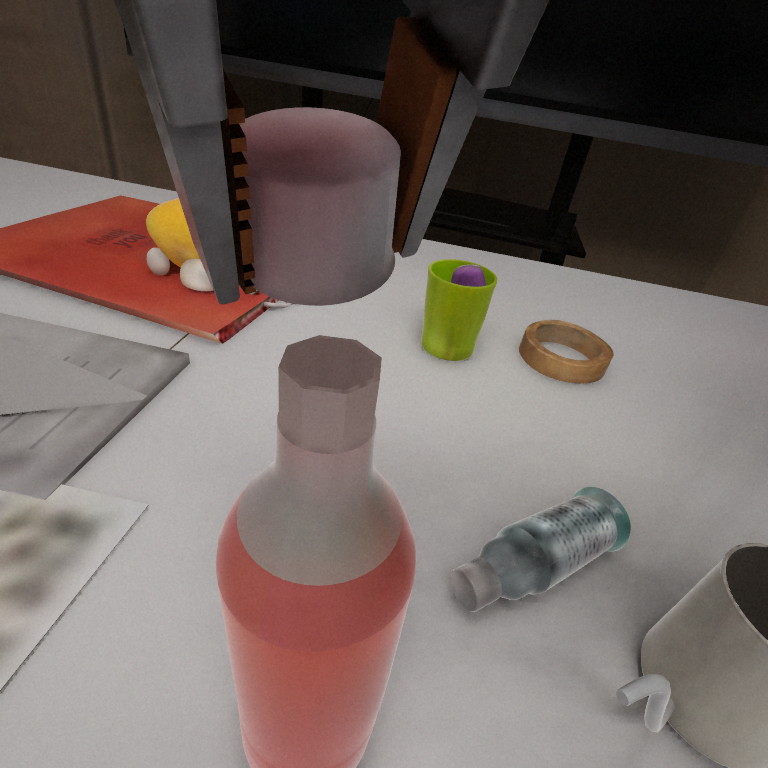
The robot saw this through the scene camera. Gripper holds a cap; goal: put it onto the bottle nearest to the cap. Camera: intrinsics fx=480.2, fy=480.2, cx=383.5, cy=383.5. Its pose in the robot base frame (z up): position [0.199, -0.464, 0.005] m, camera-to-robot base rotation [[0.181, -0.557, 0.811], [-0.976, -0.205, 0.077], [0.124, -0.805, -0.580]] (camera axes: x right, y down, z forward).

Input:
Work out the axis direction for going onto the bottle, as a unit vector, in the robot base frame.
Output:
[0.00, 0.00, -1.00]

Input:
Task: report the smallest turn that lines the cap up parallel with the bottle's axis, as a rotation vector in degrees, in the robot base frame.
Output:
[0, 13, 0]

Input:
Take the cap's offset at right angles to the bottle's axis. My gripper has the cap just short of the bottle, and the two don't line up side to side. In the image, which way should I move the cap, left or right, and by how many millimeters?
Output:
Right, 4.4 mm

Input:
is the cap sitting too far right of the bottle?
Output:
no

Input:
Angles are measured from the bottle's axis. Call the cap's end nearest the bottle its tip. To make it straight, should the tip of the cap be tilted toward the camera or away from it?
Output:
The tip should be tilted 13° toward the camera.

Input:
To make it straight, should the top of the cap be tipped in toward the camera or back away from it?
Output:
It should be tipped 13 degrees back away from the camera.

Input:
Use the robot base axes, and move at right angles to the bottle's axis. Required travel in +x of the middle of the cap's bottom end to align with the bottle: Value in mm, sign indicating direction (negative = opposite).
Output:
0.1

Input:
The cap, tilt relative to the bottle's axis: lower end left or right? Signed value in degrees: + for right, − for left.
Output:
4

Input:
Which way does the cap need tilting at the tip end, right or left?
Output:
Left

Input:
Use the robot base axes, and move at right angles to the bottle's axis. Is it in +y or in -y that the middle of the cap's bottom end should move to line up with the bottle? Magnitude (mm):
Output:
-y, 4.5 mm

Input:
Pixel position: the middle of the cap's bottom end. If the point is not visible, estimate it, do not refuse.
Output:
[317, 254]

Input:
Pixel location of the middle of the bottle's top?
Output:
[331, 362]

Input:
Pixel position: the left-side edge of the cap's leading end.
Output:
[237, 251]

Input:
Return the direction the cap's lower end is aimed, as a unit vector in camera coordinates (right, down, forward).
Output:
[-0.07, 0.65, 0.75]

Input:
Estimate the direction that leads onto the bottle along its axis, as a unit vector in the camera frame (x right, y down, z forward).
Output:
[-0.12, 0.80, 0.58]

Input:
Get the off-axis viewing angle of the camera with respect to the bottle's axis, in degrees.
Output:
56 degrees

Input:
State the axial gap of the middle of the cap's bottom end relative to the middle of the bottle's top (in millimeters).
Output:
25.0 mm

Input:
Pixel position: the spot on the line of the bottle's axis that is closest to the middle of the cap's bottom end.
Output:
[339, 258]

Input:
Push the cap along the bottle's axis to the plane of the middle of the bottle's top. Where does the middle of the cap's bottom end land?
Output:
[312, 358]
